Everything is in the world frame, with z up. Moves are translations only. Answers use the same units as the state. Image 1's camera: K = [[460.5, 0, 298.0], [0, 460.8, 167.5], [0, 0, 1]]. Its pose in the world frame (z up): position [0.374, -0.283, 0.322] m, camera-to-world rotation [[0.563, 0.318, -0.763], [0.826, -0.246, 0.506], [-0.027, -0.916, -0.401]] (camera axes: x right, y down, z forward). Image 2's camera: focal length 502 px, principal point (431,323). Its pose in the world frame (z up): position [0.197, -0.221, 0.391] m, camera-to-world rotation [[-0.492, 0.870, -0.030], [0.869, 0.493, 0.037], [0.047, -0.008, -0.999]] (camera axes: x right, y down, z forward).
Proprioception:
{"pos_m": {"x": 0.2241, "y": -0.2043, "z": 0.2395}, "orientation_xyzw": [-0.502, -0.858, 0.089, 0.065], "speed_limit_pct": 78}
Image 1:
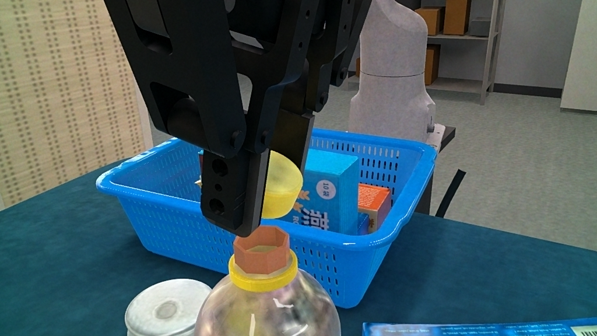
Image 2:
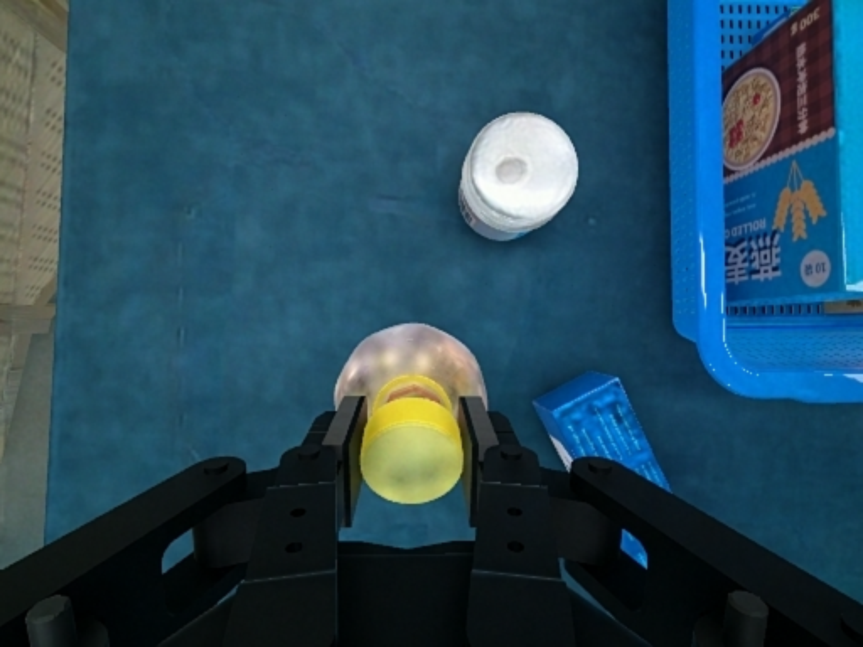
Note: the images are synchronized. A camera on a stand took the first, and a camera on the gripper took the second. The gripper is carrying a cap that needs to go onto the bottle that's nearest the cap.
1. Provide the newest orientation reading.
[-0.502, -0.858, 0.089, 0.065]

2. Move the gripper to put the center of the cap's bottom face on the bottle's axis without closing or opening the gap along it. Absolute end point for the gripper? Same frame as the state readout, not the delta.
{"x": 0.2236, "y": -0.2041, "z": 0.2395}

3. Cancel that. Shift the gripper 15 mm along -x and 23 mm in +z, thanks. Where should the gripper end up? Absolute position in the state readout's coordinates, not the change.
{"x": 0.2091, "y": -0.2043, "z": 0.2625}
